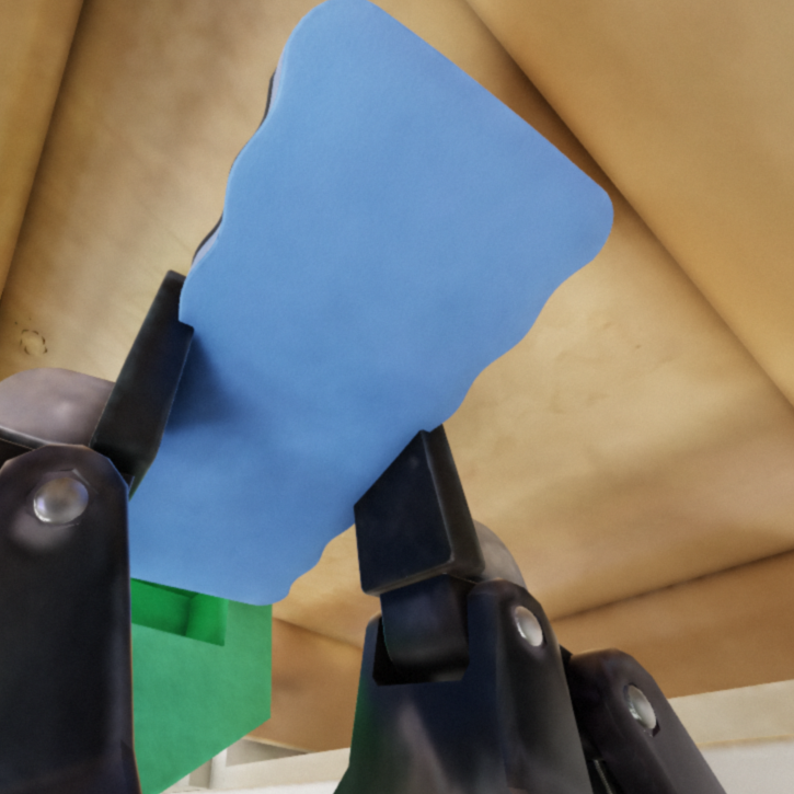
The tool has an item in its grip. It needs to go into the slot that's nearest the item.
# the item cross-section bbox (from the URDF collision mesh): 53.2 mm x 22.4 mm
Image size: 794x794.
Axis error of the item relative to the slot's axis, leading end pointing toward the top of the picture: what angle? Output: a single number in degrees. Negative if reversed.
-10.5
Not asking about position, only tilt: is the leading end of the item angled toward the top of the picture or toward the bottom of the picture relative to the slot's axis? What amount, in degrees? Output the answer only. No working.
Down, 10.5°
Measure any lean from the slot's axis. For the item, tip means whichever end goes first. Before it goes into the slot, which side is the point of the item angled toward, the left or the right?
It's angled toward the right.
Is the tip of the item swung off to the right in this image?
Yes.
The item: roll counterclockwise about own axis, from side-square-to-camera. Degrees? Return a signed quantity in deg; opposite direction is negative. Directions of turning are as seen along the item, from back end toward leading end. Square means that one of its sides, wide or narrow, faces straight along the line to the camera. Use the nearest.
+22.2
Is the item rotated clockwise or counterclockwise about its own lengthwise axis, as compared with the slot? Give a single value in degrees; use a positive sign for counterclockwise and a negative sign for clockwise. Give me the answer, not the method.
+0.9
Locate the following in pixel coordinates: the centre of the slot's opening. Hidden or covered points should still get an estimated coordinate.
(150, 581)
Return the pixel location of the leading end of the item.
(184, 550)
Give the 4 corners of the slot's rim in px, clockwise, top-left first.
(76, 516), (231, 569), (224, 647), (39, 599)
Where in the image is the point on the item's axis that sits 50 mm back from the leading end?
(272, 409)
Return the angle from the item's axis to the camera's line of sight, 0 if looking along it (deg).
39.6°
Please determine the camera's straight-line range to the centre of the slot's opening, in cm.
13.4 cm
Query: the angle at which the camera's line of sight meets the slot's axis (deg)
27.6°
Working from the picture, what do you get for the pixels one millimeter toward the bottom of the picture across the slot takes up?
3.5
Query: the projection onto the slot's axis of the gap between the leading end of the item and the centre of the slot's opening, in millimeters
24.0 mm
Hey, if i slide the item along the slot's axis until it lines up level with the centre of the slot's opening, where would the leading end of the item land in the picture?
(149, 582)
